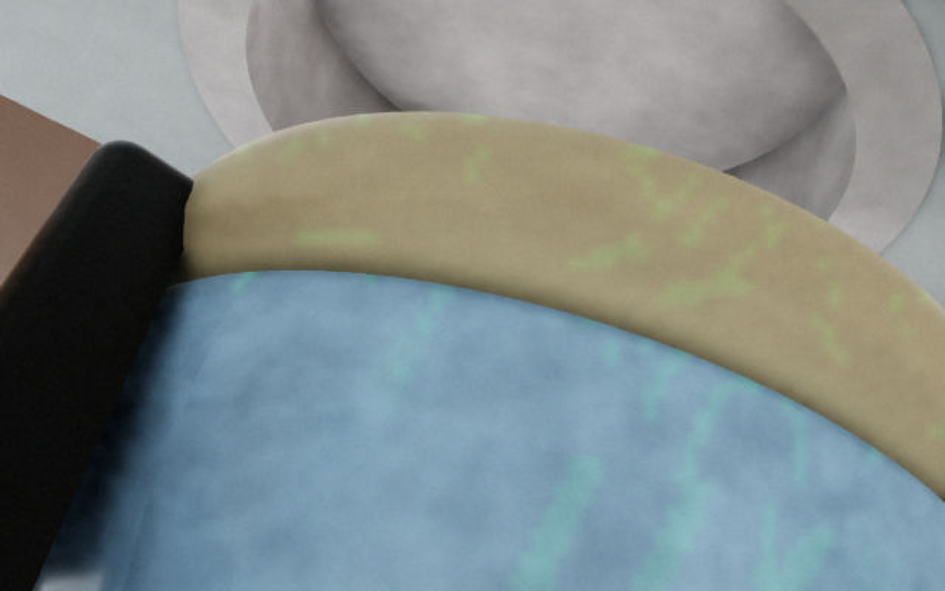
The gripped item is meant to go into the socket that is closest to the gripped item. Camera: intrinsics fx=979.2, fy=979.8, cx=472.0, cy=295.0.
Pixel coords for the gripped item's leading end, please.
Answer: (551, 398)

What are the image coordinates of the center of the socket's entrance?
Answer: (534, 143)

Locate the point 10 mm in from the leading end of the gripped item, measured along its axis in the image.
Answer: (517, 517)

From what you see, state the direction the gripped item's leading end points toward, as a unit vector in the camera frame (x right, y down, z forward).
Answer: [0.29, -0.80, 0.53]

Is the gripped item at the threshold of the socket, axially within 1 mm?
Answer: no

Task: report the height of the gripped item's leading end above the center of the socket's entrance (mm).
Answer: 36.3 mm

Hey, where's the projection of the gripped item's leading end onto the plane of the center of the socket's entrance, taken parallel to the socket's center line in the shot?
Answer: (632, 49)

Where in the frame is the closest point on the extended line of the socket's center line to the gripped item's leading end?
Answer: (451, 447)

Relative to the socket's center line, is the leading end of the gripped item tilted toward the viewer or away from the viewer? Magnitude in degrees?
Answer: away, 5°

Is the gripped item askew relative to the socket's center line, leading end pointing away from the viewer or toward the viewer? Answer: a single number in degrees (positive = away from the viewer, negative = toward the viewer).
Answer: 5

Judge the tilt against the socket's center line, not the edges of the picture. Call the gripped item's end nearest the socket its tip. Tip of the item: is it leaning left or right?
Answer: Right.

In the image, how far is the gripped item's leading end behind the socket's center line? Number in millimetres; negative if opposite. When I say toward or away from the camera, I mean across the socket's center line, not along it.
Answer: -17.8

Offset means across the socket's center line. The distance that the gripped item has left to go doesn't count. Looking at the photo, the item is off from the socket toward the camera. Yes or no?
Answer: Yes
